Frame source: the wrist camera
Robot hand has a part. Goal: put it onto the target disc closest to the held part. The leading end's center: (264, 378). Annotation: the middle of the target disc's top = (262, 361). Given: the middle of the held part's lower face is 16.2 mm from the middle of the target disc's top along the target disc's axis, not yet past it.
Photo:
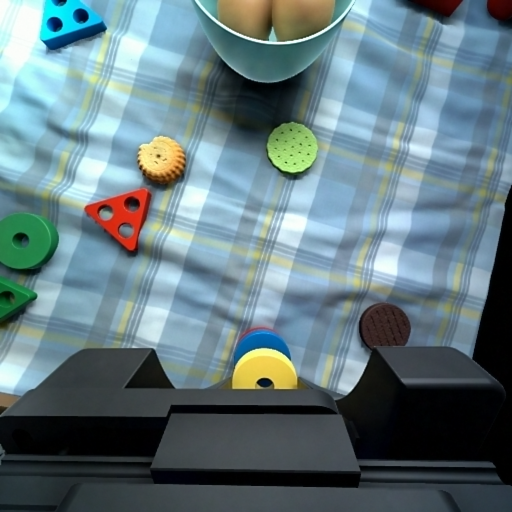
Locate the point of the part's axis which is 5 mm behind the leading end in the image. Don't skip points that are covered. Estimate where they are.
(264, 383)
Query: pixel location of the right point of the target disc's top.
(291, 356)
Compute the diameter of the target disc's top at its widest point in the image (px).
59
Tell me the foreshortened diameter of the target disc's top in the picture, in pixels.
56
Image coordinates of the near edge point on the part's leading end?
(259, 348)
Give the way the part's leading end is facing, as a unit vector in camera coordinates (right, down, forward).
[0.03, -0.08, 1.00]
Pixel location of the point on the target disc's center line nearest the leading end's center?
(264, 372)
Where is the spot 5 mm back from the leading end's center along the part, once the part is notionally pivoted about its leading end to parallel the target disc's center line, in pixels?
(265, 382)
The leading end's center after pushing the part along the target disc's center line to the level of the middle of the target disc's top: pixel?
(262, 367)
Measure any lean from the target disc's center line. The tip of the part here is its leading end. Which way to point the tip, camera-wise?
Away from the camera.
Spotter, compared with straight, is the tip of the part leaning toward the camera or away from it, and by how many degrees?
Toward the camera, 5°
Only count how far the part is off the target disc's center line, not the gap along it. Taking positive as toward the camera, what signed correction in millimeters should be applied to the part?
+4.4 mm
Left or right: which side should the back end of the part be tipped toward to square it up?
Right
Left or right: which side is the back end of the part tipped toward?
Left
